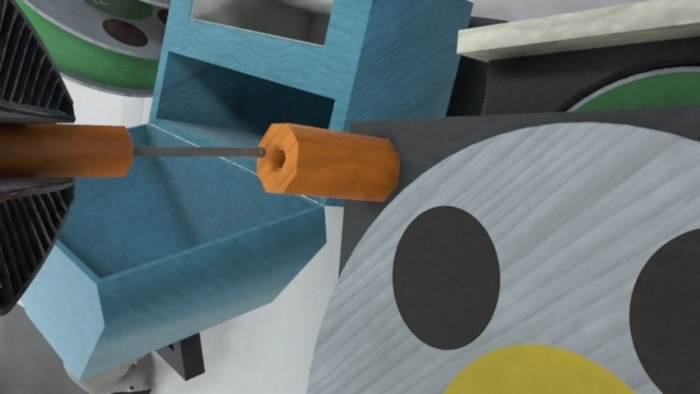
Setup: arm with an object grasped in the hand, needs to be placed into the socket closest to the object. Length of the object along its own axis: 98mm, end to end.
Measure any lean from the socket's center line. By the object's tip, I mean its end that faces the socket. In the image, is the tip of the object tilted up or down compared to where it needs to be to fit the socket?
up
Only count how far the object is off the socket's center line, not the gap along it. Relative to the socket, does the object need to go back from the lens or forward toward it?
Forward toward the lens, 5.4 mm.
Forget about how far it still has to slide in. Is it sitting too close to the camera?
No
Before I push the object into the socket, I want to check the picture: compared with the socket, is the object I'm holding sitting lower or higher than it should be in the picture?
higher
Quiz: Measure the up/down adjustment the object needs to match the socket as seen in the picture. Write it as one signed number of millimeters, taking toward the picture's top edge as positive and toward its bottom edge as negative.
-1.3 mm
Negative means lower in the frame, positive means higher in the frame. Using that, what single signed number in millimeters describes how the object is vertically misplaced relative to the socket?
+1.3 mm
